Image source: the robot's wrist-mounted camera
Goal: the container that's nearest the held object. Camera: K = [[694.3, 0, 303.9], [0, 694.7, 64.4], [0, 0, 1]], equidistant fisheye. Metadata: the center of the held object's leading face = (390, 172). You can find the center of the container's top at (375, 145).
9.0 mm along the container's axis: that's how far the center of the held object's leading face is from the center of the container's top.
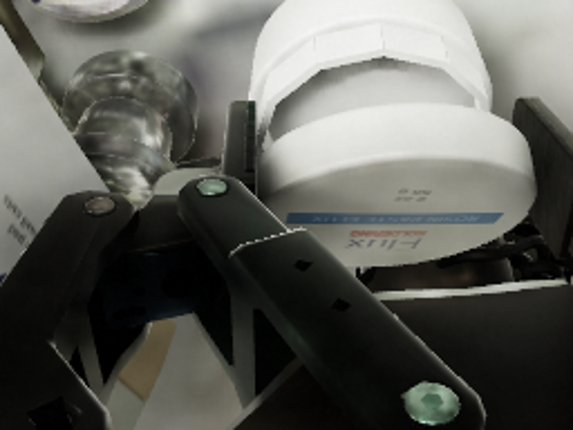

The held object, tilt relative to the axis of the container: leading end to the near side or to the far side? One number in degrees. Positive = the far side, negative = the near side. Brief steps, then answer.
If it were straight, the held object would be seen about 48° from end-on
It's seen about 65° from end-on
Its back end leans 65 - 48 = 17° to the far side, so its leading end points to the near side
So: -17
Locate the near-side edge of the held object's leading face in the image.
(381, 101)
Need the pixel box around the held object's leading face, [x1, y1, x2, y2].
[250, 99, 528, 223]
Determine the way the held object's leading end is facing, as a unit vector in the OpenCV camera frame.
[-0.04, -0.82, 0.57]
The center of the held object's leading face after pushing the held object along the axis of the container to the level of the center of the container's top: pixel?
(386, 144)
